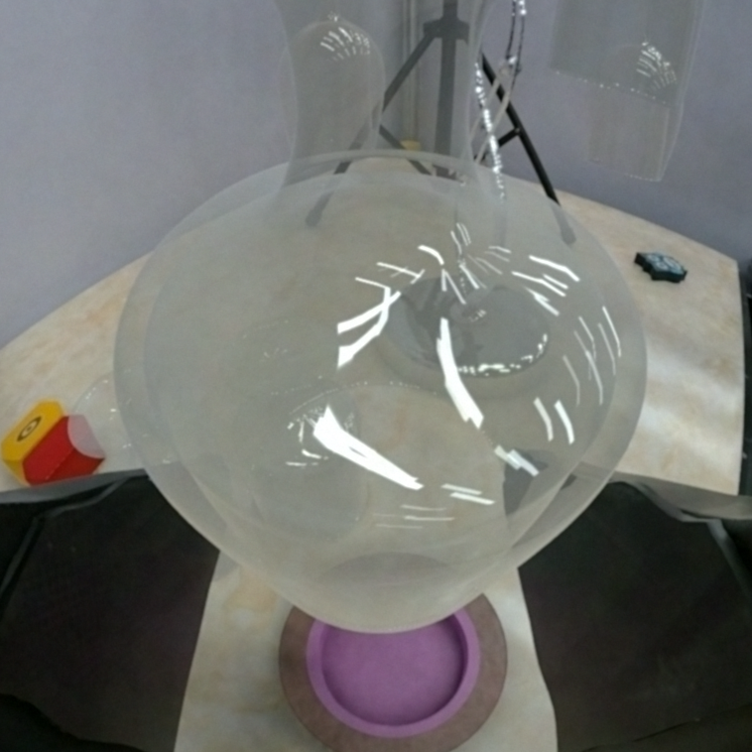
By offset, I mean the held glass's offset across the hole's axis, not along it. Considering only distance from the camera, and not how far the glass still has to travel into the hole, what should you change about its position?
Move it closer to the camera
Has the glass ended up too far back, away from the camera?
Yes
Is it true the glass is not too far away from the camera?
No
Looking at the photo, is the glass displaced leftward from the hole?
Yes
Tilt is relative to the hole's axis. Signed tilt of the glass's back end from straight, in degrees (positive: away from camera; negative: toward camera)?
-13°
